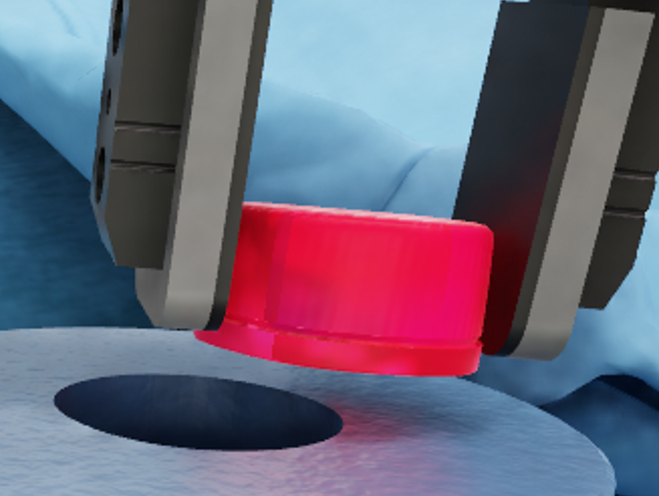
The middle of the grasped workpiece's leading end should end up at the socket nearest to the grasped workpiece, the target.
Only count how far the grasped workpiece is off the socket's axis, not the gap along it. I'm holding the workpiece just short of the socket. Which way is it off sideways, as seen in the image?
Right.

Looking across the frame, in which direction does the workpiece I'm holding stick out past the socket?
To the right.

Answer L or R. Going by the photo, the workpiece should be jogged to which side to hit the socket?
L

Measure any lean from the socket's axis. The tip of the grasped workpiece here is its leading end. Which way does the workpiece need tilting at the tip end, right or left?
Right

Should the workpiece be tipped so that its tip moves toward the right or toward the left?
Its tip should move toward the right.

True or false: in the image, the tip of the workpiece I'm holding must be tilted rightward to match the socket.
True

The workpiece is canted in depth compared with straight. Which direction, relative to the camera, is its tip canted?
Toward the camera

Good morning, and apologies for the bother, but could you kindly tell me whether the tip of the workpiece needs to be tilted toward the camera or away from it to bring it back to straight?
Away

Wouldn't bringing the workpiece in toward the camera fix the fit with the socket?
Yes

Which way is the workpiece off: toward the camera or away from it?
Away from the camera, 4.9 mm.
